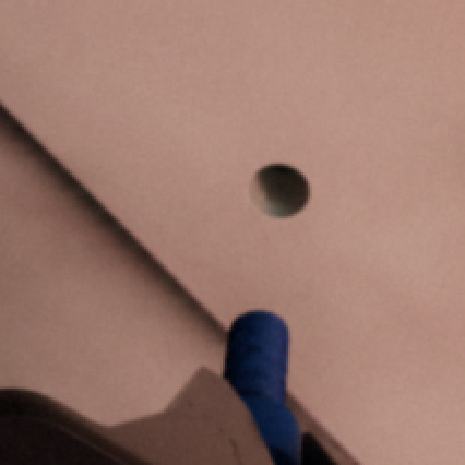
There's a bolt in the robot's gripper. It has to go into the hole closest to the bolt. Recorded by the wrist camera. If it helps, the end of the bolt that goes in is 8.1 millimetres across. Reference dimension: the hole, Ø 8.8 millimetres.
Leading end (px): (259, 334)
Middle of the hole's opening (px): (278, 191)
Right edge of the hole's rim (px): (308, 195)
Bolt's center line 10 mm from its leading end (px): (254, 381)
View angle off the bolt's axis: 36°
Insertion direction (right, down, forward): [0.05, -0.57, 0.82]
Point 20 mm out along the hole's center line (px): (269, 263)
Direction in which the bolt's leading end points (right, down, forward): [0.04, -0.58, 0.81]
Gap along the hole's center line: 33.6 mm
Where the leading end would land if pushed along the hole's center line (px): (275, 206)
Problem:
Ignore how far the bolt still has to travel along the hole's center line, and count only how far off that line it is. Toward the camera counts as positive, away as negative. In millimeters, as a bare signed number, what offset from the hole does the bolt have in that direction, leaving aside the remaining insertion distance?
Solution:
-2.6
